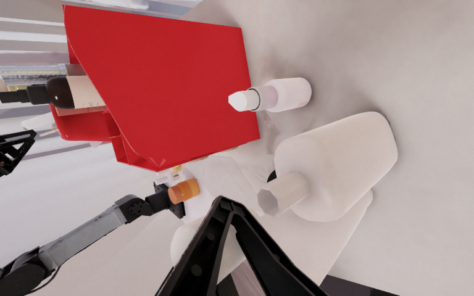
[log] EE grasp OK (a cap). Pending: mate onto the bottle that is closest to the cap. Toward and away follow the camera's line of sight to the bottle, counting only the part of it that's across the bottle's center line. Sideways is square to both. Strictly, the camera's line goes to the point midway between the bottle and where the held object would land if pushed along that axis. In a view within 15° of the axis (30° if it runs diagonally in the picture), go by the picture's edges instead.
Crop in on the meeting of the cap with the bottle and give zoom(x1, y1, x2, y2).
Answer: zoom(190, 130, 330, 270)
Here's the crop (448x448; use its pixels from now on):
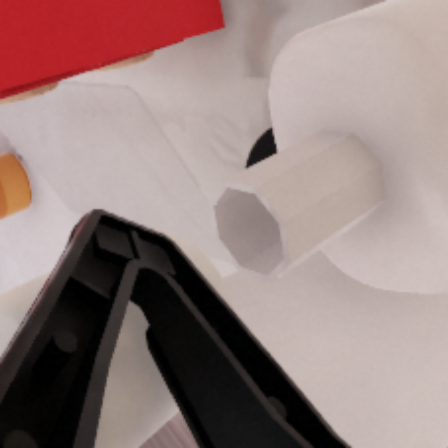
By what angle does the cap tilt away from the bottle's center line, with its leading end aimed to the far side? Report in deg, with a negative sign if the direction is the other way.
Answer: 23
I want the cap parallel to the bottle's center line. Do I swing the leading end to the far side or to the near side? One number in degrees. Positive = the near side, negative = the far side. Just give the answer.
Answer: 23
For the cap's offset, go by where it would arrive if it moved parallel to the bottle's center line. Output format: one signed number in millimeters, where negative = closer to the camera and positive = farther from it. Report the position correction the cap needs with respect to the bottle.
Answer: 3.3
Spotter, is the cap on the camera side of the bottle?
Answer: Yes
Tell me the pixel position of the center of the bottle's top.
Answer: (247, 231)
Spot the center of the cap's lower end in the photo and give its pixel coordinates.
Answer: (161, 310)
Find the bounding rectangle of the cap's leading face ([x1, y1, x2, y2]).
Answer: [96, 229, 234, 391]
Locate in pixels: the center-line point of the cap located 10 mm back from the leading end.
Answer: (127, 332)
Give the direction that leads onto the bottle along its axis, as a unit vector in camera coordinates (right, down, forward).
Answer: [0.75, -0.25, 0.61]
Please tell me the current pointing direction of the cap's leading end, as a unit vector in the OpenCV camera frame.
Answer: [0.52, -0.02, 0.85]
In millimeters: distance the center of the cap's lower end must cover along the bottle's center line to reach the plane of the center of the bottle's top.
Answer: 26.5 mm
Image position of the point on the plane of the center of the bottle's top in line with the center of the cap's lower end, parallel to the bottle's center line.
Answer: (267, 242)
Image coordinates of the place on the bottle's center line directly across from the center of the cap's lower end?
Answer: (141, 295)
